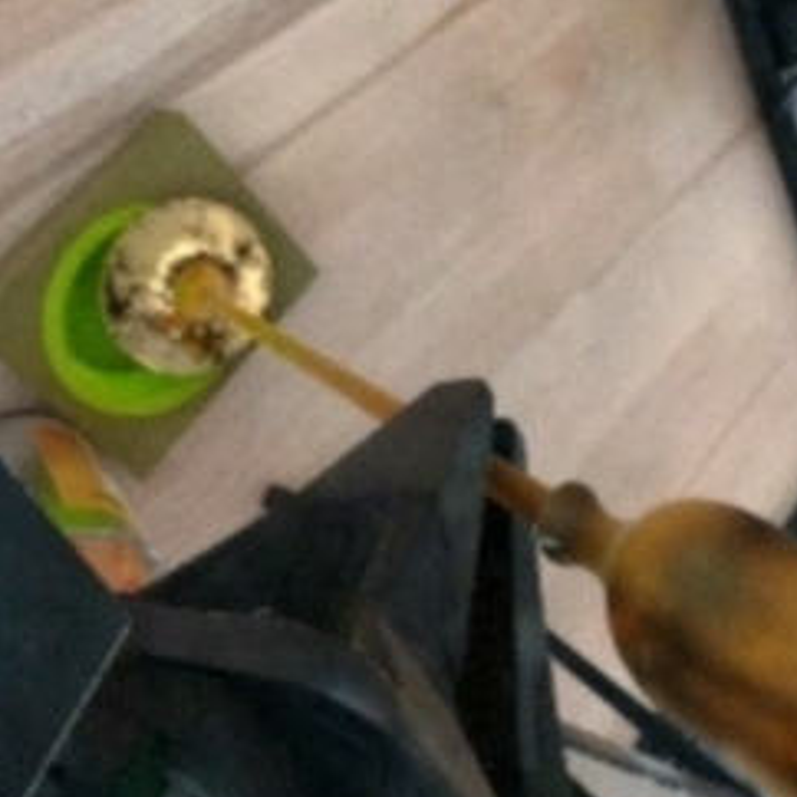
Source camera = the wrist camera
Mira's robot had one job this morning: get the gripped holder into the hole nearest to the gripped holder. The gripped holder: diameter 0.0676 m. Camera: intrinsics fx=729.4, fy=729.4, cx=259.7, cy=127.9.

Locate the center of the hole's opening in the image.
[152, 308]

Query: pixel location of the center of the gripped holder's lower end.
[187, 284]

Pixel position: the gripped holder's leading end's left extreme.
[99, 293]

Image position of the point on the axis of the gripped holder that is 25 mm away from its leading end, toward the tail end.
[206, 296]

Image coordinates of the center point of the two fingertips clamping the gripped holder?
[469, 405]

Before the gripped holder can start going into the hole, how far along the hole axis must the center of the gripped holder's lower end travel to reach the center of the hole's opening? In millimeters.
Can't tell exactly at this size: about 0 to 29 mm. A closer look would settle it.

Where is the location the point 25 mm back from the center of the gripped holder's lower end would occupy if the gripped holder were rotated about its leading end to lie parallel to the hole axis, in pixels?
[213, 300]

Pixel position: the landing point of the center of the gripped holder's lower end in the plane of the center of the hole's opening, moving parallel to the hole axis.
[183, 281]

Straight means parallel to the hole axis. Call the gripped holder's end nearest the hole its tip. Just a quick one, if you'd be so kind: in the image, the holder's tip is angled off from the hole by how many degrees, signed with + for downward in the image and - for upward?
+4.3°

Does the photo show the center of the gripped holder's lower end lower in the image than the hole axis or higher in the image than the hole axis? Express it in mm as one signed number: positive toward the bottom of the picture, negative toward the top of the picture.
-8.9

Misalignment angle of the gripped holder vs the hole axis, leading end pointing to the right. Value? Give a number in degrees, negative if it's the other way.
5.8

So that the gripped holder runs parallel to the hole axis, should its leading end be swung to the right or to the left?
Left
